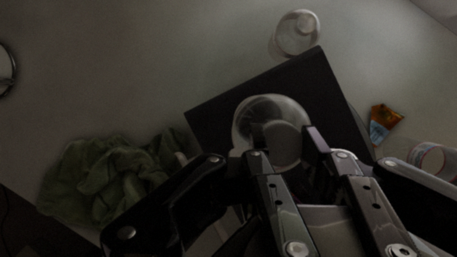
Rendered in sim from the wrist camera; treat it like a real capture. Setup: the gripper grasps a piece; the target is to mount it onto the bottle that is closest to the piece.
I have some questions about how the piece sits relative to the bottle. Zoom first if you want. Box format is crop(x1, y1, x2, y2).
crop(230, 90, 330, 190)
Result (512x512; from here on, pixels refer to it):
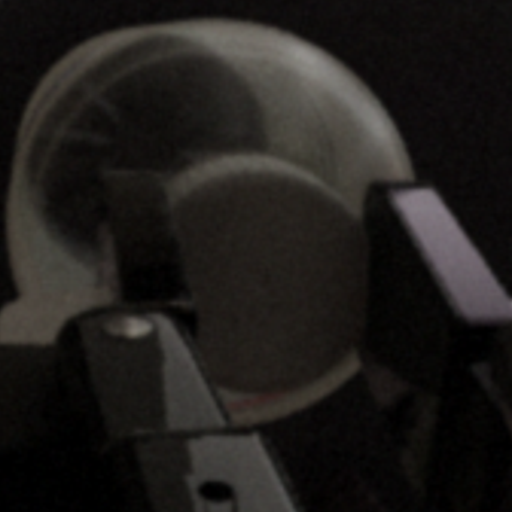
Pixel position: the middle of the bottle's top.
(242, 259)
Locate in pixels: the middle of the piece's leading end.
(244, 265)
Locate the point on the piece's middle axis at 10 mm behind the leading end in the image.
(257, 279)
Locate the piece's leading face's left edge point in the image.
(133, 264)
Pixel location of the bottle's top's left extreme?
(134, 258)
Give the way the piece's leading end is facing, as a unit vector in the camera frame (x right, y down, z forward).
[0.02, -0.11, 0.99]
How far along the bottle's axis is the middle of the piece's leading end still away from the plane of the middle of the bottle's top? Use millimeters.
Hard to tell when looking along the axis: probably 2 to 23 mm. A side view would settle it.
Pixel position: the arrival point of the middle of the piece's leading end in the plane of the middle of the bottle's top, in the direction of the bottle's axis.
(229, 248)
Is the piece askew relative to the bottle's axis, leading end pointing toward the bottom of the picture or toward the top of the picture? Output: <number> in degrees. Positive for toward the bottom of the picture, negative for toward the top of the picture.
0
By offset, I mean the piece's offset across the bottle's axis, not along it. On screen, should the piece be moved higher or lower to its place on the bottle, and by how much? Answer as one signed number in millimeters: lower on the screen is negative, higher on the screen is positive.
-1.5 mm
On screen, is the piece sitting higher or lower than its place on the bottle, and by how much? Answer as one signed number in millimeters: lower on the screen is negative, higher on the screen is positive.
+1.5 mm
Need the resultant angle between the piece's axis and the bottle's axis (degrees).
1°
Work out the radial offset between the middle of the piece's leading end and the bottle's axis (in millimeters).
2.3 mm
